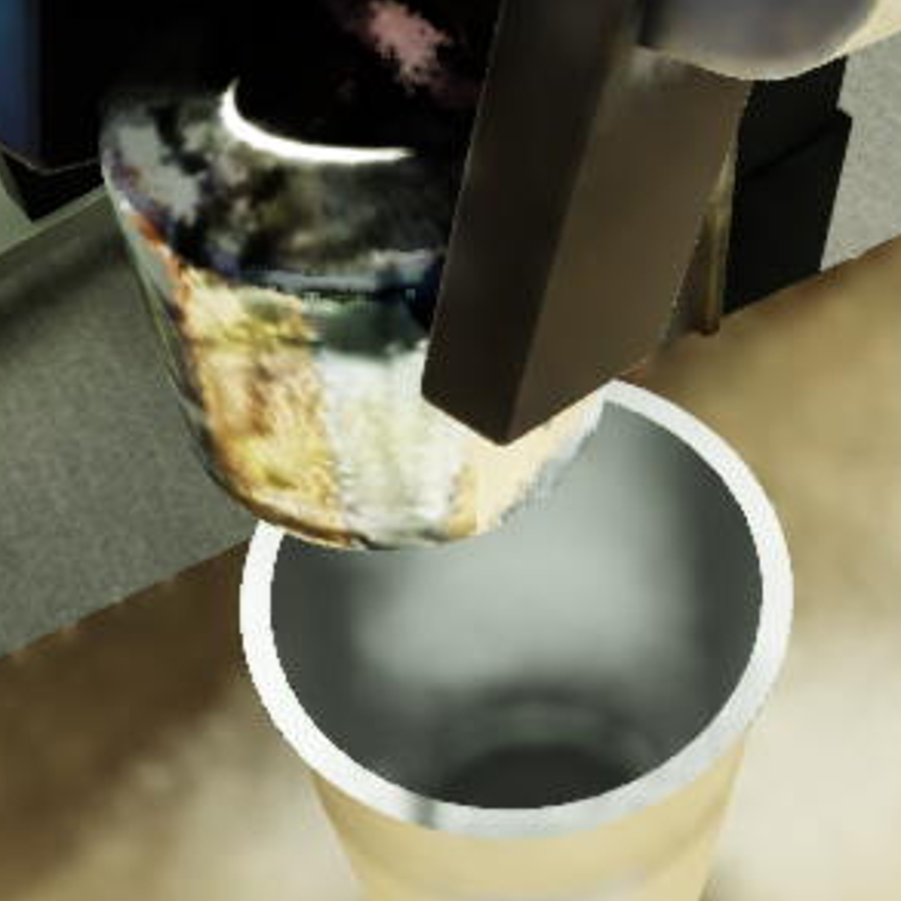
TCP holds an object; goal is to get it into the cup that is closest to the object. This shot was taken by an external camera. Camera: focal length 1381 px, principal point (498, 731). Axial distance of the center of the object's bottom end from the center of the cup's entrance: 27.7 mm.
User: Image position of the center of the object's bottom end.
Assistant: (393, 380)

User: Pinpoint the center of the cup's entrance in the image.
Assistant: (513, 584)

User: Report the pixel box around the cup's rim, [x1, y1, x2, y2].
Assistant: [271, 389, 762, 812]

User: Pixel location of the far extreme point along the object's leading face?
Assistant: (376, 231)

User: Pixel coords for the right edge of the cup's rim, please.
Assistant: (757, 552)

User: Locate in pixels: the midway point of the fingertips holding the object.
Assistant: (320, 261)

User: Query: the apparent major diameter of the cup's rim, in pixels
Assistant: 492 px

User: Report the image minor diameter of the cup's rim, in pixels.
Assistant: 419 px

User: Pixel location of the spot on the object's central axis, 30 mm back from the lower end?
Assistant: (359, 81)

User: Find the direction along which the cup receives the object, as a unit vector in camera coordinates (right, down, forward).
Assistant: [0.05, 0.43, 0.90]

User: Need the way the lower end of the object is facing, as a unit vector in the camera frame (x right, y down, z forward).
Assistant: [0.01, 0.47, 0.88]

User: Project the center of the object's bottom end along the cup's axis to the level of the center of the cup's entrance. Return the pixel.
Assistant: (424, 552)

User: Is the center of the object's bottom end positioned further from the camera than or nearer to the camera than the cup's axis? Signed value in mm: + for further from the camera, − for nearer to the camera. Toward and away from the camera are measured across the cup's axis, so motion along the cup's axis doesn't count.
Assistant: +5.5

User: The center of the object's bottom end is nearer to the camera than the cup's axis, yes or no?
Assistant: no

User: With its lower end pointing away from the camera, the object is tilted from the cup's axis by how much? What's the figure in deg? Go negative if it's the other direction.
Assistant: -2

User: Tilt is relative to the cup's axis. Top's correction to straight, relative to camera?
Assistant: 2° toward the camera.

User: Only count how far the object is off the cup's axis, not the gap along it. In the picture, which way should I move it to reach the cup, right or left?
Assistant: right

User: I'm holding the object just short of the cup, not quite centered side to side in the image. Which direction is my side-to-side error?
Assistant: Leftward.

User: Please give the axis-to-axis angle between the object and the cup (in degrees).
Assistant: 3°
